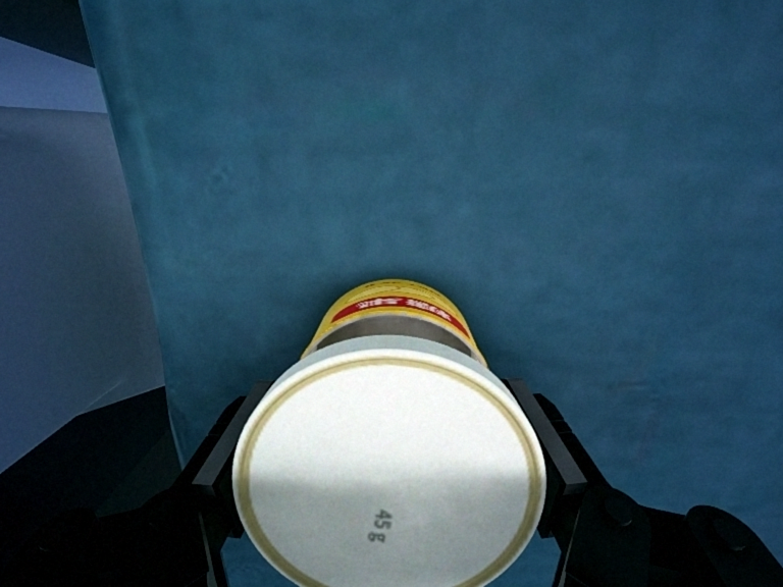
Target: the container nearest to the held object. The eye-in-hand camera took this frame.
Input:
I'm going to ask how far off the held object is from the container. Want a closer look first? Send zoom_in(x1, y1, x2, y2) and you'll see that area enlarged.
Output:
zoom_in(190, 110, 630, 550)
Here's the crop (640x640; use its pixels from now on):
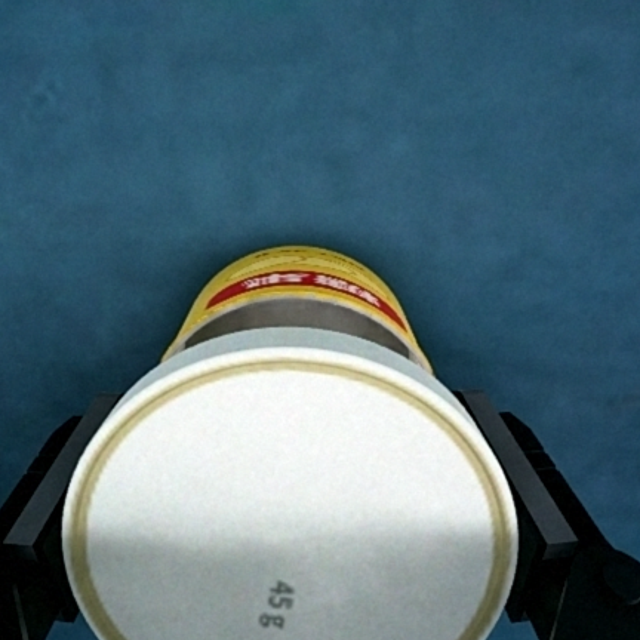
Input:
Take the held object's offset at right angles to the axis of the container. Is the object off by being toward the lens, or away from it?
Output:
Toward the lens, 3.4 mm.
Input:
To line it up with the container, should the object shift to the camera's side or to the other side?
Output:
the other side
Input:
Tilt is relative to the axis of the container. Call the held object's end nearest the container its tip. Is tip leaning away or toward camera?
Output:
away
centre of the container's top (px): (294, 429)
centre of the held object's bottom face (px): (289, 520)
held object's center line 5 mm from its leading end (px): (288, 542)
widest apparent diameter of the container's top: 298 px
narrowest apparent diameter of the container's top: 247 px
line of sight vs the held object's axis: 41.0 degrees
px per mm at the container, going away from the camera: 3.4
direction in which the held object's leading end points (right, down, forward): [0.02, -0.24, 0.97]
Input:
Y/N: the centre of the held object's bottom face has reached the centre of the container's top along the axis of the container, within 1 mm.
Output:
no
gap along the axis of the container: 30.7 mm
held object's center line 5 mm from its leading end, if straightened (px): (288, 544)
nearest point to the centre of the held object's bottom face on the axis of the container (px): (290, 535)
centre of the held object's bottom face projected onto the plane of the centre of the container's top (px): (293, 417)
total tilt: 5.4 degrees
